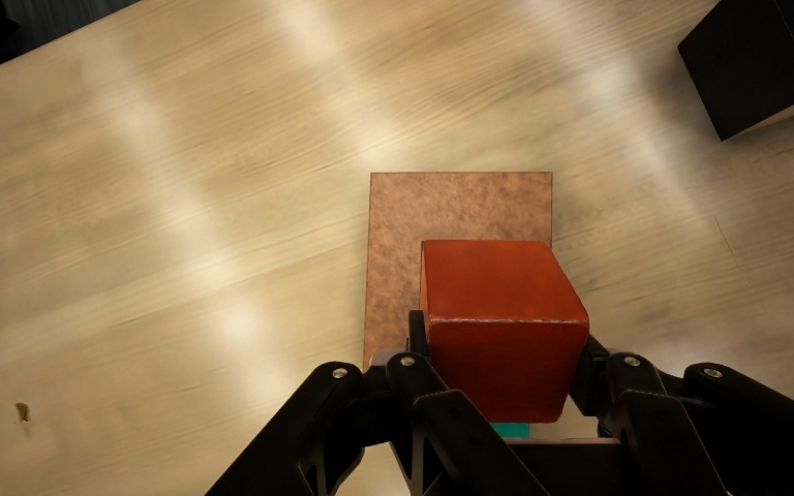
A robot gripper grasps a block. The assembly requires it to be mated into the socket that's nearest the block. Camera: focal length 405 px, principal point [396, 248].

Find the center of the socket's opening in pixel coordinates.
[466, 288]

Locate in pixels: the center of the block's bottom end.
[477, 287]

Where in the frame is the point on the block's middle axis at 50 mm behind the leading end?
[500, 377]

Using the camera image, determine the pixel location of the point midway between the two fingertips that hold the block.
[484, 328]

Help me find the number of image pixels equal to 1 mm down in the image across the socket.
1.8

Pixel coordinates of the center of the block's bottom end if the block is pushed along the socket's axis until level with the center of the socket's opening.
[473, 285]

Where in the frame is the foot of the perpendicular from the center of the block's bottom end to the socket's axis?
[468, 290]

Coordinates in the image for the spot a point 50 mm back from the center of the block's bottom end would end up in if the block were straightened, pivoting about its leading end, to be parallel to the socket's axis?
[484, 291]

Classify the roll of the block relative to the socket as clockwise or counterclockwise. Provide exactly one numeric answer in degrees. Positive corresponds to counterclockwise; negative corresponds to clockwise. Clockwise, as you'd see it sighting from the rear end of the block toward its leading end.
-1

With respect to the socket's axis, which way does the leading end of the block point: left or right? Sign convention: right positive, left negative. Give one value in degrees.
-6

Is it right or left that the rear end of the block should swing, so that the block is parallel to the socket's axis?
Left

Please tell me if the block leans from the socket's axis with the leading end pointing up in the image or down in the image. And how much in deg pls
Up, 36 degrees

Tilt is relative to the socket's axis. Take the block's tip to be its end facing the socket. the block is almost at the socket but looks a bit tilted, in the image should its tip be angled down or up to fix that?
its tip should be angled down.

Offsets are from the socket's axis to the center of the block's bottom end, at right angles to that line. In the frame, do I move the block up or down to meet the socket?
down

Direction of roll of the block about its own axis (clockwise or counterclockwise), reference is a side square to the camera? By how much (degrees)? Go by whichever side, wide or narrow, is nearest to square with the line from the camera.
Clockwise, 18 degrees
